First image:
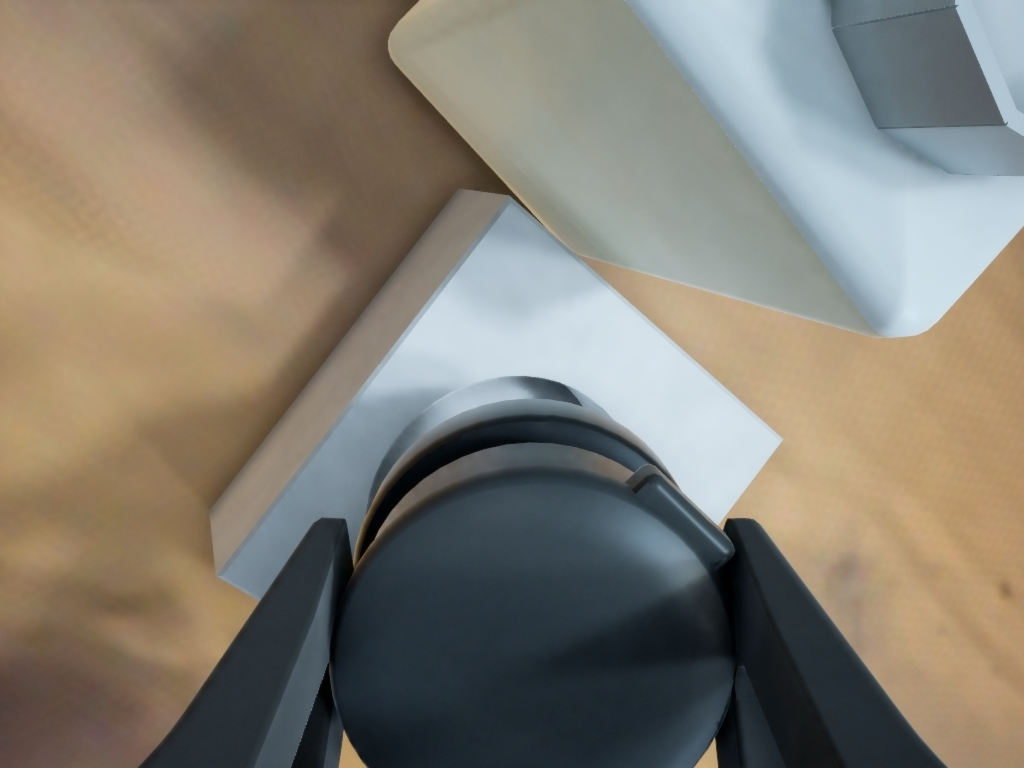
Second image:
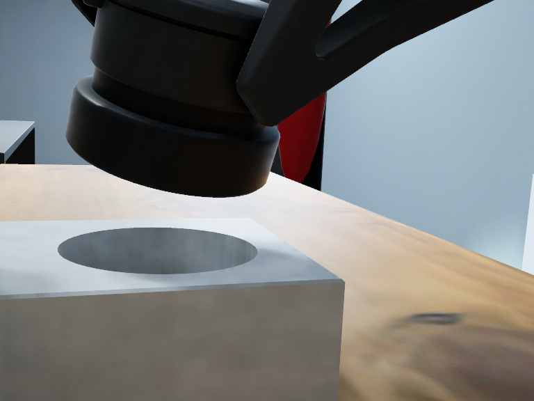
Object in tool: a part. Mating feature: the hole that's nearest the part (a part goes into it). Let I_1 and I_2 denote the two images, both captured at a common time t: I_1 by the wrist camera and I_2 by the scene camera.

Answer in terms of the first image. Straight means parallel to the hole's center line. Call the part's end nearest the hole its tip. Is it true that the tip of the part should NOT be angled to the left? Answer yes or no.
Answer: no
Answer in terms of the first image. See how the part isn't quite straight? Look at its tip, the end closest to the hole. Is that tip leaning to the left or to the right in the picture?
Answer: Right
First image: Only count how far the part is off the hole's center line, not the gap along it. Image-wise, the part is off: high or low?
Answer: High
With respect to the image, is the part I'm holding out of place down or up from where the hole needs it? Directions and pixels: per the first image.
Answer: up
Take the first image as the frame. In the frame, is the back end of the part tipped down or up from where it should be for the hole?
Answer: up
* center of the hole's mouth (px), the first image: [508, 512]
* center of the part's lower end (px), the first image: [528, 552]
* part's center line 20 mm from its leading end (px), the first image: [538, 615]
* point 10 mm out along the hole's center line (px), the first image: [530, 535]
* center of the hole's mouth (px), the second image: [159, 247]
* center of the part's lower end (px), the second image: [168, 156]
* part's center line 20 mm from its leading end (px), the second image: [188, 67]
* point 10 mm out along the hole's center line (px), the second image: [160, 204]
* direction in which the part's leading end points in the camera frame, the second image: [-0.26, 0.91, 0.34]
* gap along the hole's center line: 21.5 mm
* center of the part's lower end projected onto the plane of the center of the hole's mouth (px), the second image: [166, 252]
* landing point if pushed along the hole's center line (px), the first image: [481, 499]
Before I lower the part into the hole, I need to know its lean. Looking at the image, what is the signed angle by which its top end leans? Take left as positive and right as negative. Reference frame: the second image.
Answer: -11°
